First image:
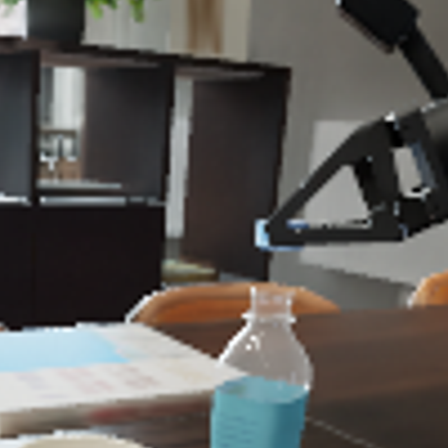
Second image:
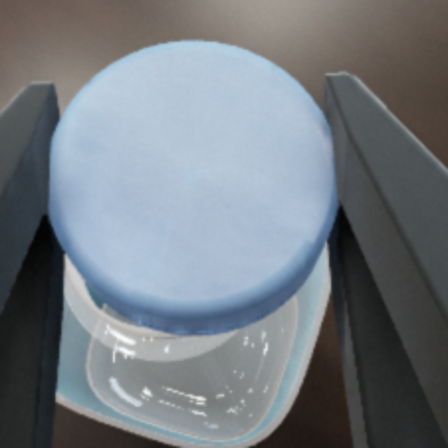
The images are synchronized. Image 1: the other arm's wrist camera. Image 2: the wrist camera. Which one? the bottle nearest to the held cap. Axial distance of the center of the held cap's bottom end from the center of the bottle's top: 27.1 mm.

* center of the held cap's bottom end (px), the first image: [280, 247]
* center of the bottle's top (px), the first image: [272, 291]
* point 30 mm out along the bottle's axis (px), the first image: [277, 243]
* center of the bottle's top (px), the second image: [155, 240]
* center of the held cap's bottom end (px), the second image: [195, 207]
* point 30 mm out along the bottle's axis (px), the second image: [136, 188]
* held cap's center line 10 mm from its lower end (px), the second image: [193, 185]
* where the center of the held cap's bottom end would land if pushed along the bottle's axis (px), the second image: [202, 250]
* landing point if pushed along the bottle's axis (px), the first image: [275, 290]

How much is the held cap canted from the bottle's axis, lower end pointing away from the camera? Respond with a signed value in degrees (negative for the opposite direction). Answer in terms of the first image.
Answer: -1

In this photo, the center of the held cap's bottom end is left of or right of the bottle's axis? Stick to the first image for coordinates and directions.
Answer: right

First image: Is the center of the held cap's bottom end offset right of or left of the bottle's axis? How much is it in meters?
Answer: 0.0021 m right

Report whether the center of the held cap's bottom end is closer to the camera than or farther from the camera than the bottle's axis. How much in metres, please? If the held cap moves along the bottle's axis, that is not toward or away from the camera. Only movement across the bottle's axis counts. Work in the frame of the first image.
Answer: 0.0064 m farther

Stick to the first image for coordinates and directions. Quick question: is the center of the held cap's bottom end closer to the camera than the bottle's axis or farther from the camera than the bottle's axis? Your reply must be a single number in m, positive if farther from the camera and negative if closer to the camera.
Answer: +0.0064
